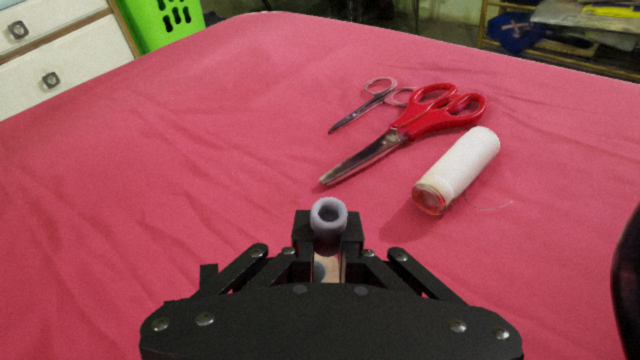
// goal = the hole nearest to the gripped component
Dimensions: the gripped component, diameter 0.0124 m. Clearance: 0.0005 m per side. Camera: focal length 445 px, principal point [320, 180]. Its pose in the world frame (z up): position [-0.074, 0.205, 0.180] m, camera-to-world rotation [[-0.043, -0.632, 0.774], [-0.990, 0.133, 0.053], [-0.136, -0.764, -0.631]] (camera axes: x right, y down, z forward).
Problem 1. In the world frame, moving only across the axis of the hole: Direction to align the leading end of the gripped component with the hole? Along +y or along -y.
+y

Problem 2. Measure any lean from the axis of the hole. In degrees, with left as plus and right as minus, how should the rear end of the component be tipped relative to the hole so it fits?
+5°

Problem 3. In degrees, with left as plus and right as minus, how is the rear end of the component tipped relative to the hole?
-5°

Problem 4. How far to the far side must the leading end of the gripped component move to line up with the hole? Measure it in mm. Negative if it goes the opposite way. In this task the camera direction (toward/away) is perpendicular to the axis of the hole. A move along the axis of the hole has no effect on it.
2

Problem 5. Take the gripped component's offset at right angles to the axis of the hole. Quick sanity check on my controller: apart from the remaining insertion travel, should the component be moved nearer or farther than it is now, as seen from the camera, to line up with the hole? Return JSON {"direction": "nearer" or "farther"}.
{"direction": "farther"}

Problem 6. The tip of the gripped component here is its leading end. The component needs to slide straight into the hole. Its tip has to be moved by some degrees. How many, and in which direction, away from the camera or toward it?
20 degrees, toward the camera.

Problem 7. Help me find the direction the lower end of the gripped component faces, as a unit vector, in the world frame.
[0.33, 0.13, -0.94]

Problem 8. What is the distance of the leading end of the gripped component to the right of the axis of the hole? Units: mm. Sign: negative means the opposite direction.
9

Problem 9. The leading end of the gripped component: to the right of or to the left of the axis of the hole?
Right

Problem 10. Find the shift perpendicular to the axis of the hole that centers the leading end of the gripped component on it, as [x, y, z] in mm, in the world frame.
[0.9, 9.5, 0.0]
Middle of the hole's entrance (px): [309, 273]
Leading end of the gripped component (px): [326, 242]
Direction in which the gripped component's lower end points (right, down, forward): [-0.02, 0.53, 0.85]

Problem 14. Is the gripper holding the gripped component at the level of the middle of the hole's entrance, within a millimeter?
No
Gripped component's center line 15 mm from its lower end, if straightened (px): [321, 214]
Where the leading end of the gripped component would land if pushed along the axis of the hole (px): [332, 272]
